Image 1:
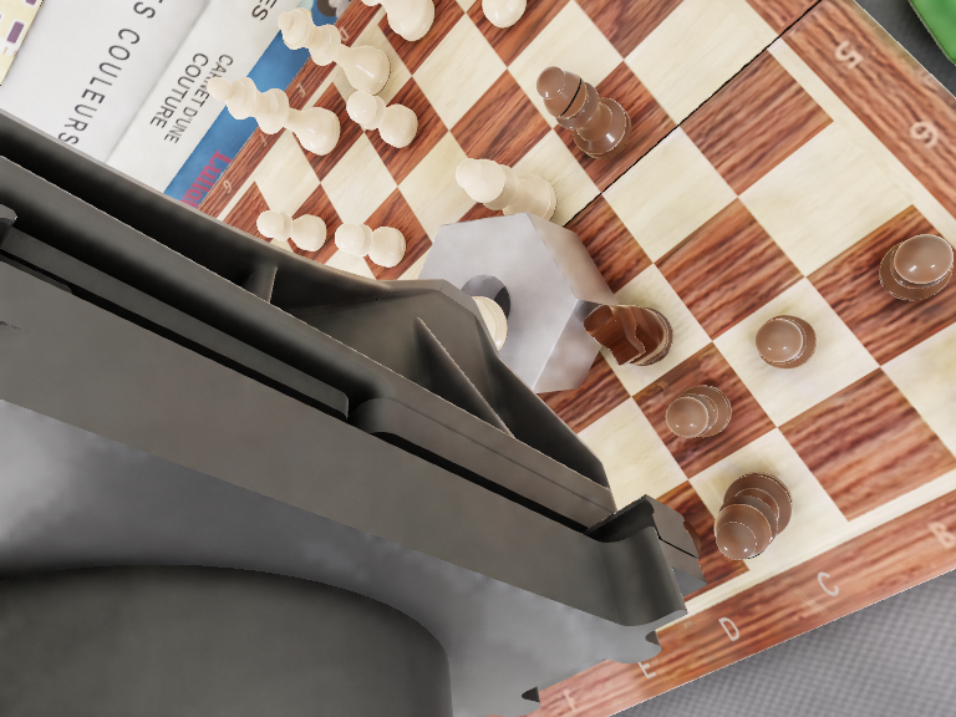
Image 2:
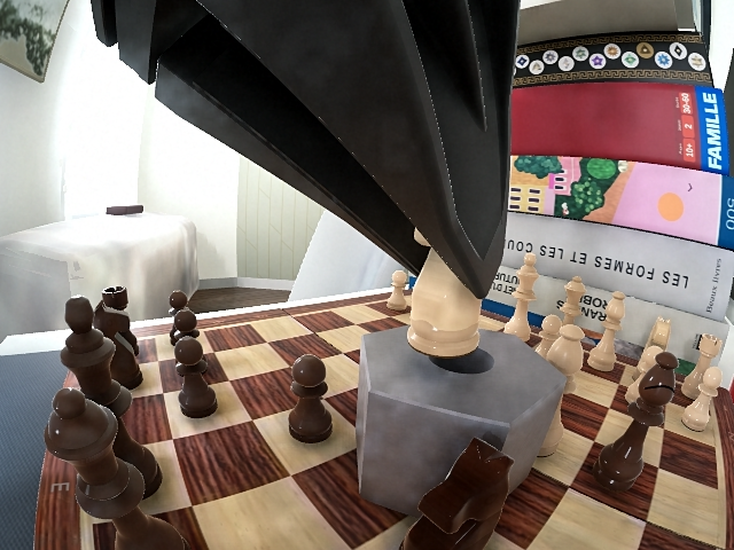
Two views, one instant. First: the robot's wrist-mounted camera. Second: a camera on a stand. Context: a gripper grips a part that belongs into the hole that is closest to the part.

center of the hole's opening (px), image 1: [482, 305]
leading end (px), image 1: [480, 327]
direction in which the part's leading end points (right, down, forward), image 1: [0.48, -0.08, 0.87]
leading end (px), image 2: [443, 341]
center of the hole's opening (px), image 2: [461, 357]
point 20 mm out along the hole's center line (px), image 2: [472, 285]
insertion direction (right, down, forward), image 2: [-0.06, 0.98, 0.21]
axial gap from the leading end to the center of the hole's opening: 6 mm
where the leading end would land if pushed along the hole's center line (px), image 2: [439, 362]
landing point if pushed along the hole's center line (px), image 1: [490, 328]

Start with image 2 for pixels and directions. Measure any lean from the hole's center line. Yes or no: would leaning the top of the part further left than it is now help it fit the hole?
no

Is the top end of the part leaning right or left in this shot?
Left.

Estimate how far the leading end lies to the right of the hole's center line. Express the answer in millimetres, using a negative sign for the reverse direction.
-5

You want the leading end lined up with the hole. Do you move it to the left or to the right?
right

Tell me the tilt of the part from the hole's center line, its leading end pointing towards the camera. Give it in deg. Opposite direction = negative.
-3

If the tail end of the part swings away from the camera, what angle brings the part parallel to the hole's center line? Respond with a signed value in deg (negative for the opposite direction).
3

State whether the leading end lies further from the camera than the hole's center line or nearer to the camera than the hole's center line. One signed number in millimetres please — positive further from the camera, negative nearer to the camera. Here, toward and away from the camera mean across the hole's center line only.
-5

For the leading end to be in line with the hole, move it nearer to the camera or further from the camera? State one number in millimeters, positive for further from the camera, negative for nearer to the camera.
5
